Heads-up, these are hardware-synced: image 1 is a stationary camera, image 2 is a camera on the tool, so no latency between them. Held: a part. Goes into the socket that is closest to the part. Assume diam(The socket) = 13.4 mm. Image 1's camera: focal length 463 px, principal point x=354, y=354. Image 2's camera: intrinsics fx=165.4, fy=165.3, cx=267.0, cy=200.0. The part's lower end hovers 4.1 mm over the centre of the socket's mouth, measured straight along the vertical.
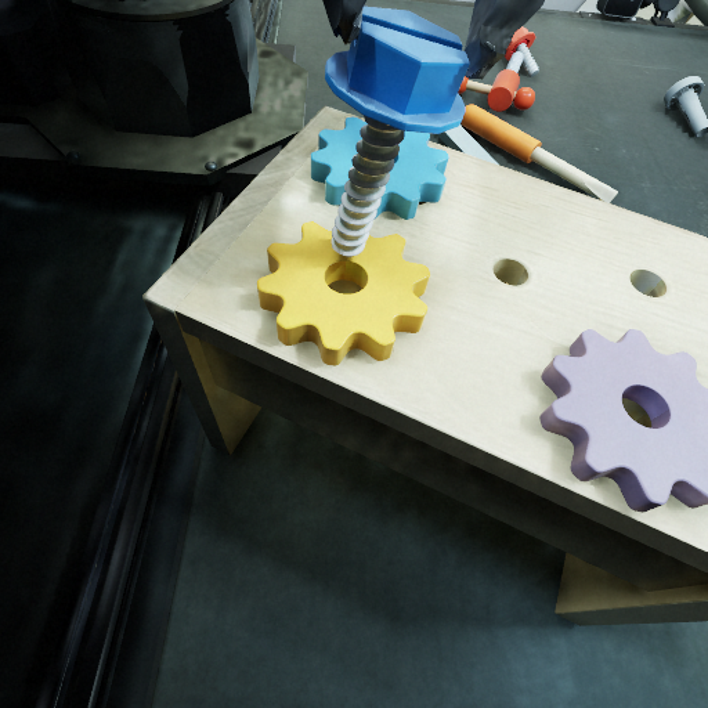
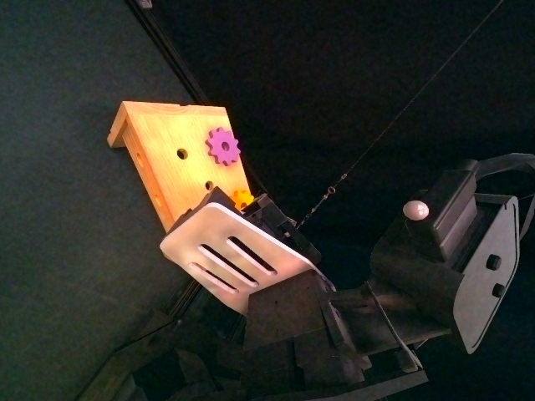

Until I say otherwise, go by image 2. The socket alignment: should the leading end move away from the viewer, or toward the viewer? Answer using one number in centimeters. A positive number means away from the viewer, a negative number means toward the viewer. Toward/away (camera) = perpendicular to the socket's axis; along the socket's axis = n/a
0.6
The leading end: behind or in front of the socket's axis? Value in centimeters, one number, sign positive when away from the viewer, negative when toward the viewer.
-0.6
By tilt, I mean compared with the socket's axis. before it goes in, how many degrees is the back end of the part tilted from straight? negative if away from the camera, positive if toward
+11°
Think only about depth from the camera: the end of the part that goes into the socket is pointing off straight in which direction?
Away from the camera
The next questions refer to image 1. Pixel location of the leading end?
x=346, y=246
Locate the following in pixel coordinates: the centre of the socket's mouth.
x=346, y=276
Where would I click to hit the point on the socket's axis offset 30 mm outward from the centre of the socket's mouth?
x=354, y=198
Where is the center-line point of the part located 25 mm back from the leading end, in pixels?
x=368, y=176
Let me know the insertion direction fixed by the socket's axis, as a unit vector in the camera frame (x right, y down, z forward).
[-0.08, 0.53, 0.84]
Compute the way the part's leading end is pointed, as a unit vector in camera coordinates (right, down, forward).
[-0.26, 0.58, 0.77]
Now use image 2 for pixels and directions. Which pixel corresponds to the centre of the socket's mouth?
x=244, y=206
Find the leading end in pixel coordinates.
x=243, y=211
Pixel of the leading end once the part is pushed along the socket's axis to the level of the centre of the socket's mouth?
x=241, y=211
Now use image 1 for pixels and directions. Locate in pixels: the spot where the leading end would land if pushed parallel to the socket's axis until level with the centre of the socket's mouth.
x=345, y=255
